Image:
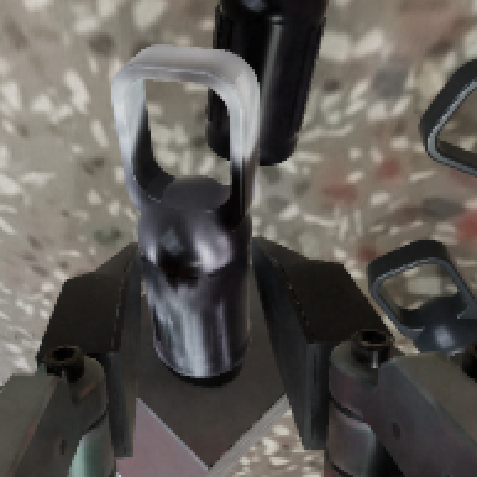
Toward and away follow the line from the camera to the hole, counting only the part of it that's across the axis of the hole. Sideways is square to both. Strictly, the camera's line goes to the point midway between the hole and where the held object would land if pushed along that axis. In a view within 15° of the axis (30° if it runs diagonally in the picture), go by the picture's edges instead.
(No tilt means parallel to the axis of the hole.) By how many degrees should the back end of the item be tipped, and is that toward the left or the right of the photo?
17.1°, toward the right.
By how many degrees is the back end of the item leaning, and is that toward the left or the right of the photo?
17.1°, toward the left.
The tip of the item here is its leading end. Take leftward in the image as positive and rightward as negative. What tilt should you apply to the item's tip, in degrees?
17.1°
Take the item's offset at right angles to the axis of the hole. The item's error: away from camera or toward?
Toward the camera.
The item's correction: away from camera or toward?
Away from the camera.
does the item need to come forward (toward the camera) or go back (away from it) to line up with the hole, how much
back, 8.3 mm
